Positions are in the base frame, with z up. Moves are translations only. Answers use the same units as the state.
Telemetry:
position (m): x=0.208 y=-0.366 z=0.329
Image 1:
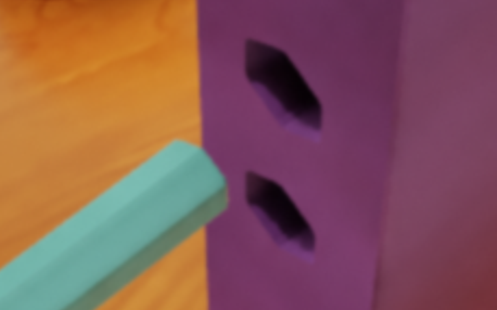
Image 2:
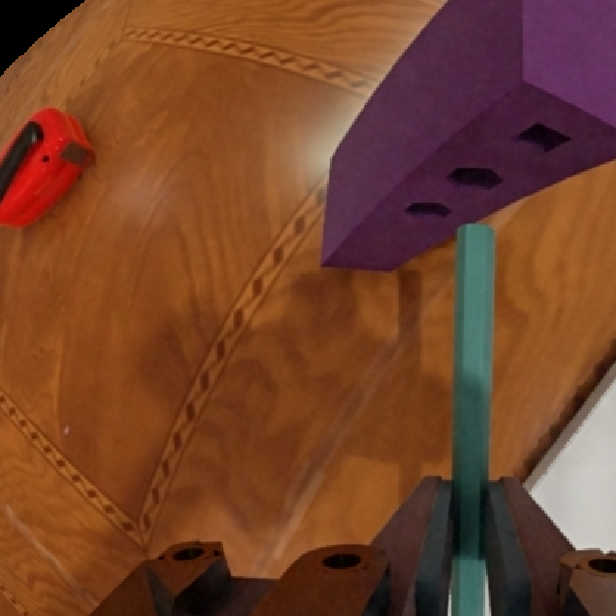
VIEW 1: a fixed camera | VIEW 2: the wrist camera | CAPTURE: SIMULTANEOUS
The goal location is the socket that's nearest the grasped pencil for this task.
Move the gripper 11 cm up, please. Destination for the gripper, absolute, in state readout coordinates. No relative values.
x=0.208 y=-0.366 z=0.439
